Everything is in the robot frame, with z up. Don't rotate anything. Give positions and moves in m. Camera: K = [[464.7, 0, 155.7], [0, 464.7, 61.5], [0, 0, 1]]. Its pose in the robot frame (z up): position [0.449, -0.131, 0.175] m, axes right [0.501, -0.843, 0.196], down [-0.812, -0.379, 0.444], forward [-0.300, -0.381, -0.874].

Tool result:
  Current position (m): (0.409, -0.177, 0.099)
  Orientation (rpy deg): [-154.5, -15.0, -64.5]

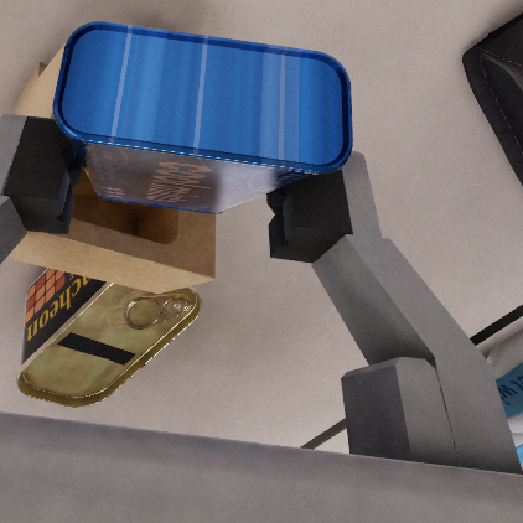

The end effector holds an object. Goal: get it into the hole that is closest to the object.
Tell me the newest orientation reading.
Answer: [-154.5, -15.0, -64.5]
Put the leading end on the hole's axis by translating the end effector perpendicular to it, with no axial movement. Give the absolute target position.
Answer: (0.408, -0.177, 0.101)
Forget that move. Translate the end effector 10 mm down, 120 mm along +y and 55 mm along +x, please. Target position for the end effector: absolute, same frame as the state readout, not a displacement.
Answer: (0.464, -0.057, 0.089)
